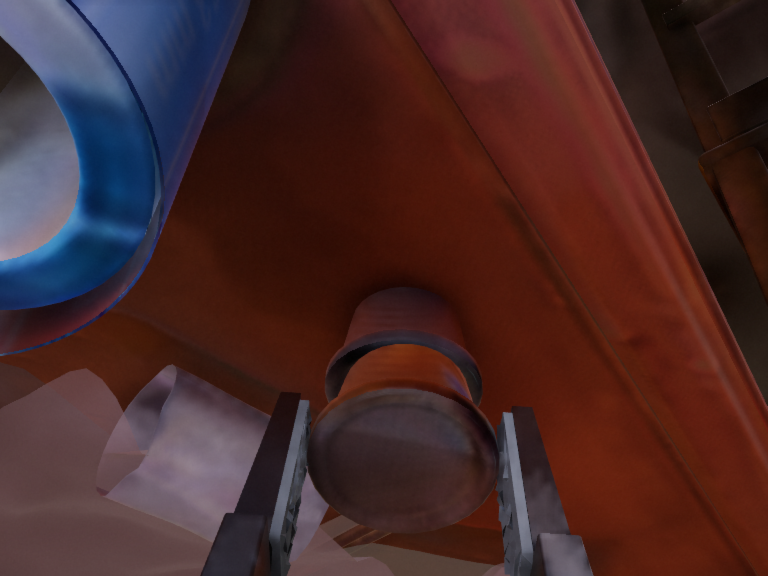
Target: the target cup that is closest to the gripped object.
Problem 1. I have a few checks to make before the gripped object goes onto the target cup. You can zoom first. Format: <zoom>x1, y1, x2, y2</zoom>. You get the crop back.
<zoom>270, 180, 600, 510</zoom>
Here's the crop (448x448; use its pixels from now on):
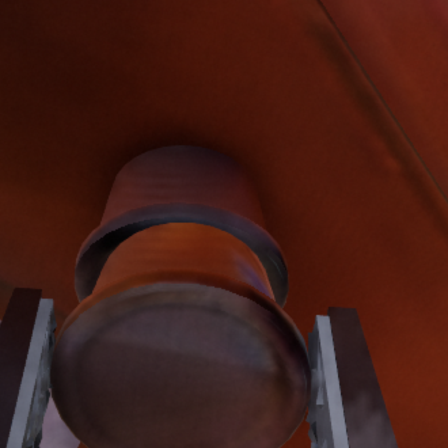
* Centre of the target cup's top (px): (180, 292)
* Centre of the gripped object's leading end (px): (184, 289)
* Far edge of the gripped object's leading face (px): (181, 354)
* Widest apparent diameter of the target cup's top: 215 px
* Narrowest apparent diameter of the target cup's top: 132 px
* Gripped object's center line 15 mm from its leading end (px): (181, 345)
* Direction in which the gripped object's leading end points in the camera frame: [0.05, -0.50, 0.86]
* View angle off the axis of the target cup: 53°
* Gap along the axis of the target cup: 8.1 mm
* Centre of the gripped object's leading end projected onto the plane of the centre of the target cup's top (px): (185, 253)
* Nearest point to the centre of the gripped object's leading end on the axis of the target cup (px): (179, 327)
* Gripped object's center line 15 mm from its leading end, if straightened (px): (181, 361)
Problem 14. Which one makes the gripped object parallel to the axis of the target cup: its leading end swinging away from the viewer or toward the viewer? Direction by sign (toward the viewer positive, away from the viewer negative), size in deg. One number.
+14
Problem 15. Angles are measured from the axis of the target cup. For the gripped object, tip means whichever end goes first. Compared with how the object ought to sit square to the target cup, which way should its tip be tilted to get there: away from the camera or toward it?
Toward it
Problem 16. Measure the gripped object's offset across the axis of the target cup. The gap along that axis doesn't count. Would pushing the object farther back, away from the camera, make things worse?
No
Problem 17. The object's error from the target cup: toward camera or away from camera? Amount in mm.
Toward camera, 11.6 mm.
